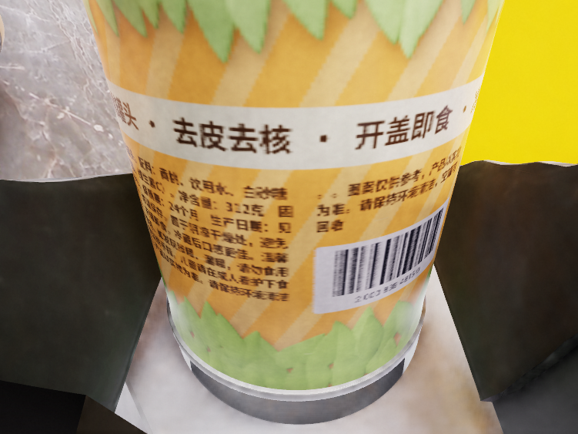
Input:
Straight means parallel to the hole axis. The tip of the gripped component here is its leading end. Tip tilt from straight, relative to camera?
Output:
10° toward the camera.
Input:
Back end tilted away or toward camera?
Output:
away
